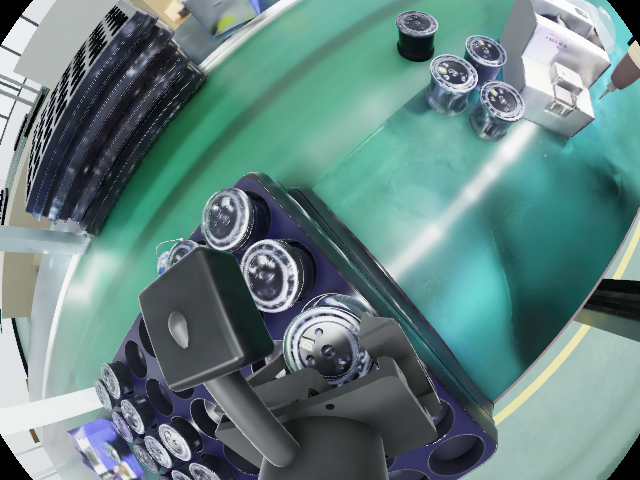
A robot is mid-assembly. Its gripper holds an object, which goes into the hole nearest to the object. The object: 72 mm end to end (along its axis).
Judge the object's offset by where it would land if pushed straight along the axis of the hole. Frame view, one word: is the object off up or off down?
up
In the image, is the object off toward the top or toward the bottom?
Top
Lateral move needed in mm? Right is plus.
-10 mm
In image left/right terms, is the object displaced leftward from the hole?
No
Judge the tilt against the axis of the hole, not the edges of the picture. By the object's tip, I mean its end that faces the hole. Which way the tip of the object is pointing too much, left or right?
It points too much to the left.
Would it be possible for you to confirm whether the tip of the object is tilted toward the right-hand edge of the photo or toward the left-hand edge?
It is tilted toward the left-hand edge.
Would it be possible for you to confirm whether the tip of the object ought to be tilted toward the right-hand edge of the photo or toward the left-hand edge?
It ought to be tilted toward the right-hand edge.
